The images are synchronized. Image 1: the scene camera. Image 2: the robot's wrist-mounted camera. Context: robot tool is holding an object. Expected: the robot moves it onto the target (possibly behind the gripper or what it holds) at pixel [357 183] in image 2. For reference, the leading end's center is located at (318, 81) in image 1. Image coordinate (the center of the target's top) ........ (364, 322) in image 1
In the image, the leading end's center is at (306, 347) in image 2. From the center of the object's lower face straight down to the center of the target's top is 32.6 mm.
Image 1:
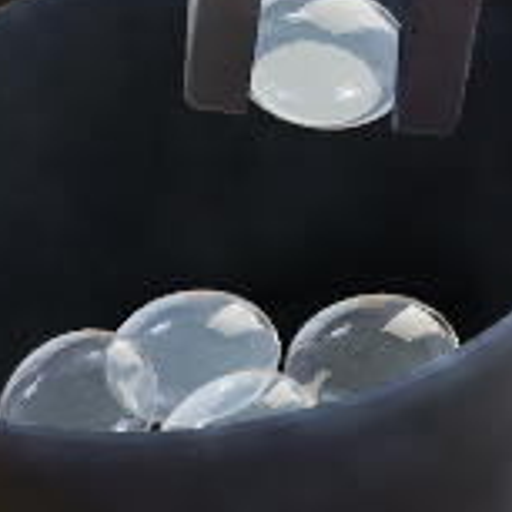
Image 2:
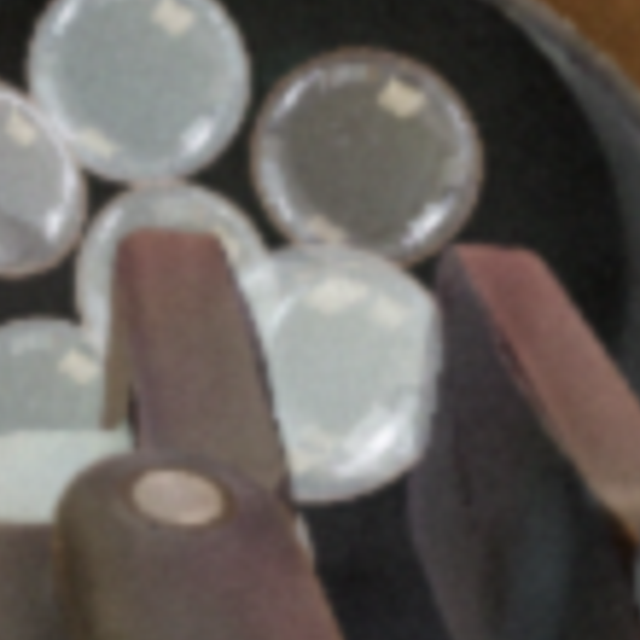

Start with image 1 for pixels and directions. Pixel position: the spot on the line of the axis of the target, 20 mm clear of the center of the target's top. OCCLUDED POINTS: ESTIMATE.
(335, 175)
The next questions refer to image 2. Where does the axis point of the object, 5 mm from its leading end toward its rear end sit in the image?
(317, 386)
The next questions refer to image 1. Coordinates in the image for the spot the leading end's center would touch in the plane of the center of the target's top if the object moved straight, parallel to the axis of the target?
(366, 323)
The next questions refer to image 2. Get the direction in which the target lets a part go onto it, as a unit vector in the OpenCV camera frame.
[0.27, -0.25, 0.93]
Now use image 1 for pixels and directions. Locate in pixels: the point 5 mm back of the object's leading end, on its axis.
(324, 45)
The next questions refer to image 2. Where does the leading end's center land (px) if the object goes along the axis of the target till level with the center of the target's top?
(359, 186)
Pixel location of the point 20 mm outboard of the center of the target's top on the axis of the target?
(326, 276)
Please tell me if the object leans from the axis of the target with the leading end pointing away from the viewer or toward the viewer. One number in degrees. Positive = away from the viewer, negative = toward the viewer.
-3
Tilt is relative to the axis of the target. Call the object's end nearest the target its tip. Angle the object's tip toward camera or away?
away
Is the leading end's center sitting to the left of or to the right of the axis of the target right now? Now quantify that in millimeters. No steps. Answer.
0.2 mm right
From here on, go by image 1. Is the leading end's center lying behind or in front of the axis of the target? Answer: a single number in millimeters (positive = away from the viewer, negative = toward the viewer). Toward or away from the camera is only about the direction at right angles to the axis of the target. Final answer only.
-0.2
